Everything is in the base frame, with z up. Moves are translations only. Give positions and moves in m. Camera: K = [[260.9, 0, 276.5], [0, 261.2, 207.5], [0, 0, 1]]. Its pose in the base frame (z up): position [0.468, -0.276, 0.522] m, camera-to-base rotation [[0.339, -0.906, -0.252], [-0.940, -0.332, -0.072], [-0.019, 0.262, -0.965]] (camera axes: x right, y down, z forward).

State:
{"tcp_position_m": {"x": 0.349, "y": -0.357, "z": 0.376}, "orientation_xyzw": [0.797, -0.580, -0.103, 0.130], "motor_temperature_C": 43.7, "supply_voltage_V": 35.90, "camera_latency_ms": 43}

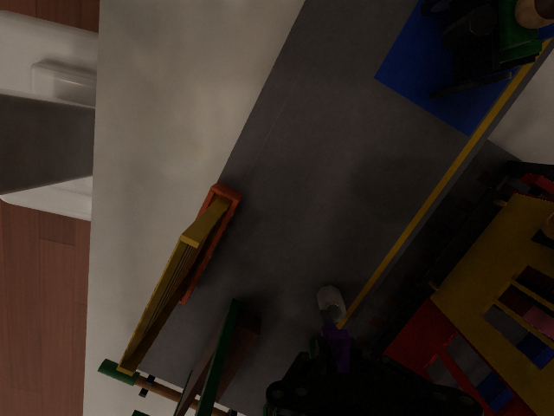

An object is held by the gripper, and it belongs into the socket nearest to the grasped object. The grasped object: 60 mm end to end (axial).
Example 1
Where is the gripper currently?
{"x": 0.349, "y": -0.357, "z": 0.376}
